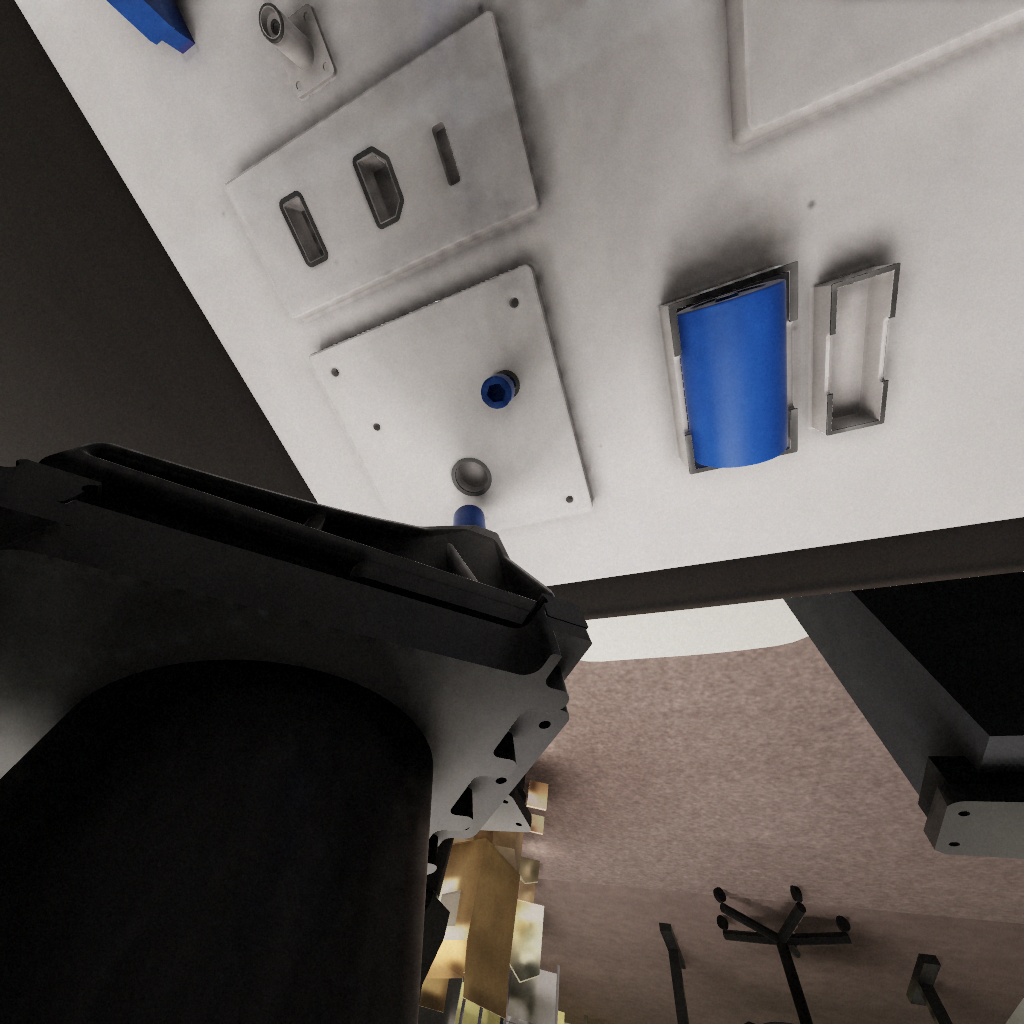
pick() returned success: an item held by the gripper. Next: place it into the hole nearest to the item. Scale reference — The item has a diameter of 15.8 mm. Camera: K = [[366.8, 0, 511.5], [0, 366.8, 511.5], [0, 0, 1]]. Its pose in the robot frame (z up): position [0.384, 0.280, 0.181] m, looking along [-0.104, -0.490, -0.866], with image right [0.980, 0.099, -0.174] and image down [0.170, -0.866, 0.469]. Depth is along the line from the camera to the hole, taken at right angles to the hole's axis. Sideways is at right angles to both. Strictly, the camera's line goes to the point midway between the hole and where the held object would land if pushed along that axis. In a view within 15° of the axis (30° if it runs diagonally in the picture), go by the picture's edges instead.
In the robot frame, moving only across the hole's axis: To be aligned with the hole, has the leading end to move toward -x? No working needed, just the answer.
Yes
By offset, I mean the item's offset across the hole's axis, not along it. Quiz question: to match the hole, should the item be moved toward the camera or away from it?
Toward it
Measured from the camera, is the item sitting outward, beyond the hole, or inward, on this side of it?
Outward
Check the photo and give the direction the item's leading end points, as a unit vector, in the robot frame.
[-0.29, -0.06, -0.96]
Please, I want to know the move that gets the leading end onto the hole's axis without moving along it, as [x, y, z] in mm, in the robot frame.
[-2.5, 18.0, 0.0]
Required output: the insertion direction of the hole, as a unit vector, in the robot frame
[0.00, 0.00, -1.00]
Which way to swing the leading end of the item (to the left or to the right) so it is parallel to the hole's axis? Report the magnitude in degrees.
Right, 13 degrees
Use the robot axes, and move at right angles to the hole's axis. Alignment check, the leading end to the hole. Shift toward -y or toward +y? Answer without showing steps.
+y
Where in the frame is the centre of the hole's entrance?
(471, 477)
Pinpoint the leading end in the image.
(469, 518)
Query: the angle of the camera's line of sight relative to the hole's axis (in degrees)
28 degrees
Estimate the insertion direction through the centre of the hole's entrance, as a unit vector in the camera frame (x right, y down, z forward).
[0.17, -0.47, 0.87]
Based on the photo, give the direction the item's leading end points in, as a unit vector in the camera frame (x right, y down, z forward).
[-0.12, -0.44, 0.89]
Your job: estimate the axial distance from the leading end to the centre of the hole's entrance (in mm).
10 mm
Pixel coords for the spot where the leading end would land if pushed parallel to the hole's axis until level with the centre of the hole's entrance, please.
(474, 509)
